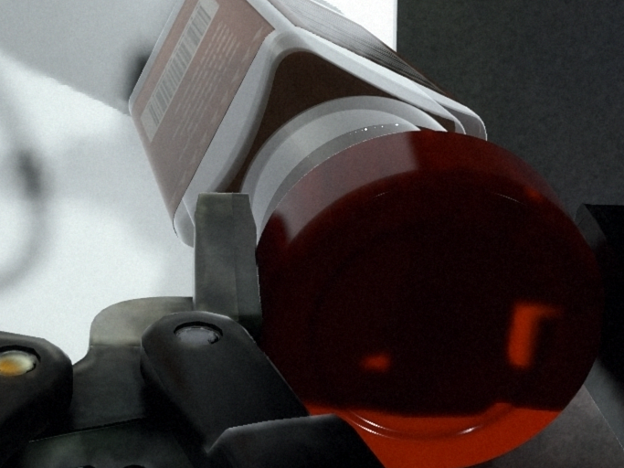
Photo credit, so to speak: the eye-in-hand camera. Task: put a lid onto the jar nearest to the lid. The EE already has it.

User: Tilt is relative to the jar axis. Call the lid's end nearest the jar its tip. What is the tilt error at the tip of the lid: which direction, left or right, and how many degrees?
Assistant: Right, 8.0°
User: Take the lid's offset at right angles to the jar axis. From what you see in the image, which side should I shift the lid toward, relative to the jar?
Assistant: The right
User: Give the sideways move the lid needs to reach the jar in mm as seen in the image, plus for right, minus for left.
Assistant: +1 mm
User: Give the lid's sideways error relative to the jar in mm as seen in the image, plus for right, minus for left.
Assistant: -1 mm
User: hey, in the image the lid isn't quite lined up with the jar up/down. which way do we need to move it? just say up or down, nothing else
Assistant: down
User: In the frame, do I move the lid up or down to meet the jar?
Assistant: down
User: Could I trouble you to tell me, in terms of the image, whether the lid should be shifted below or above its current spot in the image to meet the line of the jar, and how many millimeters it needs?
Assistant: Below, 2 mm
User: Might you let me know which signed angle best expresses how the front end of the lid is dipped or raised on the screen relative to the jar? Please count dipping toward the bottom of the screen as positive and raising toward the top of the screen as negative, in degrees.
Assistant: -3.7°
